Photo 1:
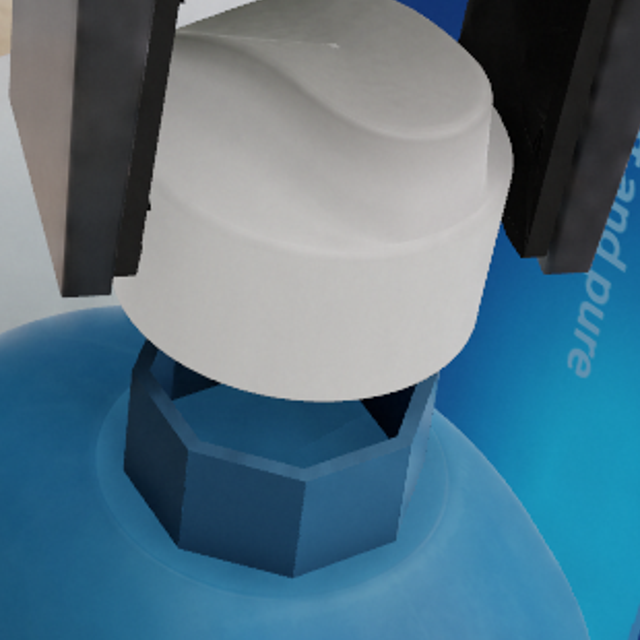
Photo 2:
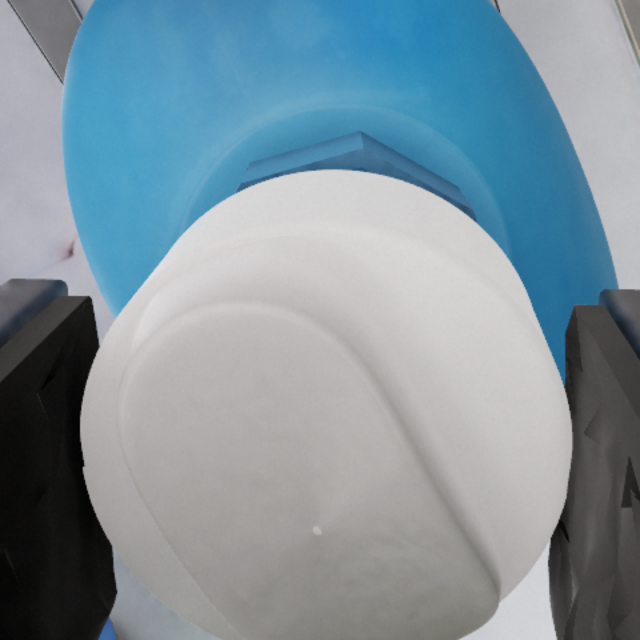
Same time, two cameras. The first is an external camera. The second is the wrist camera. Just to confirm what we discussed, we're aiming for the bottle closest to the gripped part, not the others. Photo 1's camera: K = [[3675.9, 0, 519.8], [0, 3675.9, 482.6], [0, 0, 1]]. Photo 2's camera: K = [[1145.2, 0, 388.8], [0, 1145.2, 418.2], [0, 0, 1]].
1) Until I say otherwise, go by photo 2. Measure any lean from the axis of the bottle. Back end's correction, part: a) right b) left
a
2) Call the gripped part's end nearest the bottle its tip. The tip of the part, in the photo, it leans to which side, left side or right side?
right
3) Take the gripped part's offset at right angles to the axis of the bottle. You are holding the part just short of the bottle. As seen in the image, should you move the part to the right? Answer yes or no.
Yes
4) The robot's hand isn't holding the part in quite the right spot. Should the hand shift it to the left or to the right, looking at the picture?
It should shift it to the right.
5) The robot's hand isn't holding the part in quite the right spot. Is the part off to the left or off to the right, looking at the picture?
It's off to the left.
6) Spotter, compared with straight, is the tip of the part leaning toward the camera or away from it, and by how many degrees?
Toward the camera, 4°
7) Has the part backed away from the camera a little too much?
Yes
